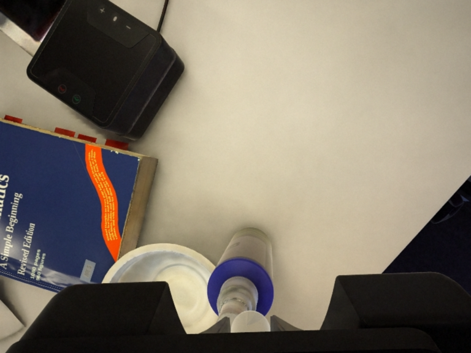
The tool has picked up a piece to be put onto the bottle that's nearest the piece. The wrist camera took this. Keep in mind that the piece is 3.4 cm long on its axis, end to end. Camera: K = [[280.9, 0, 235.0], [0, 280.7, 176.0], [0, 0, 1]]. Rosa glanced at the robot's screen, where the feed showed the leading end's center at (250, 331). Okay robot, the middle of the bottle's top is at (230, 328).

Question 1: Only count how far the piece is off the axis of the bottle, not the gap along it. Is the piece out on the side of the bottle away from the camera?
No

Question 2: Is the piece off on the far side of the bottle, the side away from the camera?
No

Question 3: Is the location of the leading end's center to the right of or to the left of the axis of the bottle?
right

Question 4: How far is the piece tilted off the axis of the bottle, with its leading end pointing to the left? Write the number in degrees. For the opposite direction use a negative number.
+3.1

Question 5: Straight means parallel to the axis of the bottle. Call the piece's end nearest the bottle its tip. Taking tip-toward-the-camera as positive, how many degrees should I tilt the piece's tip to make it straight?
7.8 degrees

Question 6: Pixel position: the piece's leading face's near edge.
(254, 310)

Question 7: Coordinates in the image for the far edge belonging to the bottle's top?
(227, 343)

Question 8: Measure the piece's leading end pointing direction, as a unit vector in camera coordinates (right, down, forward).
[0.04, 0.13, 0.99]

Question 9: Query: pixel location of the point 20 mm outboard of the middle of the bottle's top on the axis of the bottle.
(225, 349)

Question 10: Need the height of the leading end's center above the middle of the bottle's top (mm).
2.7 mm

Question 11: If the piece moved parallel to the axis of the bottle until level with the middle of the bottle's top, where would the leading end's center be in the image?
(250, 328)
